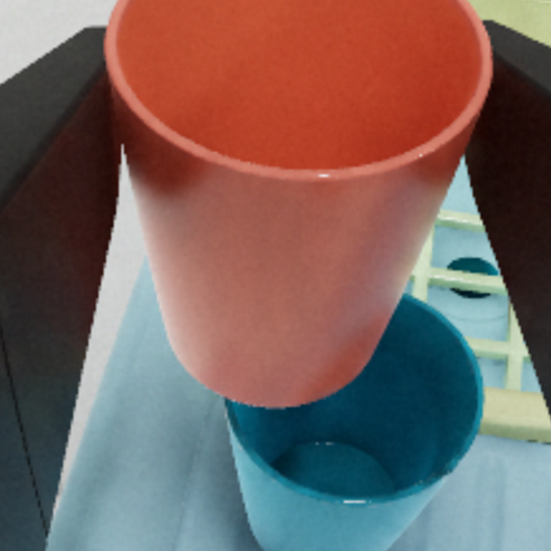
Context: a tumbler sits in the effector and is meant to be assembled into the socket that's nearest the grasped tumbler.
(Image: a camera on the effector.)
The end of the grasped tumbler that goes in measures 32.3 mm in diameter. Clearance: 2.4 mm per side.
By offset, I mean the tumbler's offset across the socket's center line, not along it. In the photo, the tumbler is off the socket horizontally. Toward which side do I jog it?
The right side

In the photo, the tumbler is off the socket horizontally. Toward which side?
The left side
